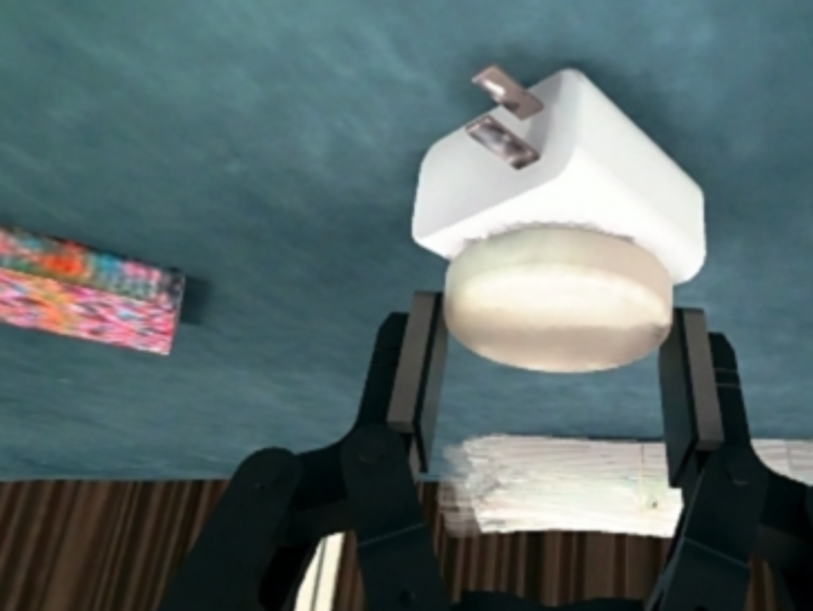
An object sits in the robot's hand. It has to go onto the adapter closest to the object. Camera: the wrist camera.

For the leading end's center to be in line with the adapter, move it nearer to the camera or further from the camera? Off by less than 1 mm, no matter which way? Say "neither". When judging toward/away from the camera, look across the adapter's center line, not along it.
nearer
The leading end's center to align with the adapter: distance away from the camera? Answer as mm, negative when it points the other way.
-9.0
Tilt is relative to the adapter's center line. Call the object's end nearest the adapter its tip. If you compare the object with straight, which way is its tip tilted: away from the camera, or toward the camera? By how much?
Away from the camera, 2 degrees
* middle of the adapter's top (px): [559, 263]
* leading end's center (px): [558, 288]
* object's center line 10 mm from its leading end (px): [556, 325]
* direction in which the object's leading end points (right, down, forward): [0.05, -0.90, 0.42]
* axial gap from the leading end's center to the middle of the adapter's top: 2.1 mm
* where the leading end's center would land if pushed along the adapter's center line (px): [559, 281]
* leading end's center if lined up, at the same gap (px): [558, 271]
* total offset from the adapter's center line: 9.0 mm
